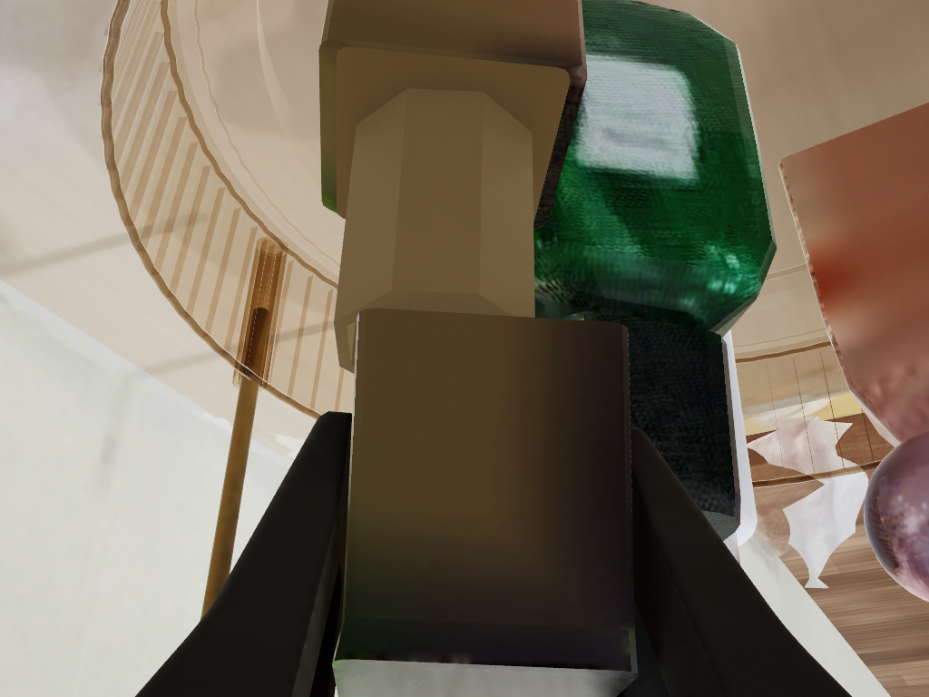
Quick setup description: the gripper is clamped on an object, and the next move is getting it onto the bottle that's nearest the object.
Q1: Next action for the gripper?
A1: Tilt the object's tail end 2.9° nearer to the camera, pivoting on its leading end. Shift the object 6 mm to the left and 3 mm nearer to the camera. Then slide it straight on.

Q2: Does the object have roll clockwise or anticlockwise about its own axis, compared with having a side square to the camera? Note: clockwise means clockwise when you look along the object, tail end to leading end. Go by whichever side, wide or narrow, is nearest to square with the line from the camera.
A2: clockwise

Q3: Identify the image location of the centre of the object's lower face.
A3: [481, 386]

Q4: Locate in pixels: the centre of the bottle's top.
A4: [433, 349]

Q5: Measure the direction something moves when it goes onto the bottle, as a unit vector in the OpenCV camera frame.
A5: [0.03, -0.84, 0.54]

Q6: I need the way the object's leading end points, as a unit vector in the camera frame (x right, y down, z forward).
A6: [0.03, -0.87, 0.49]

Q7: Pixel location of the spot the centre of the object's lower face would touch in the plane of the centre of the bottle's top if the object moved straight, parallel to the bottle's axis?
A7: [482, 363]

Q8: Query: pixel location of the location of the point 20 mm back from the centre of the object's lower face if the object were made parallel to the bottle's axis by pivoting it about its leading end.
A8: [478, 555]
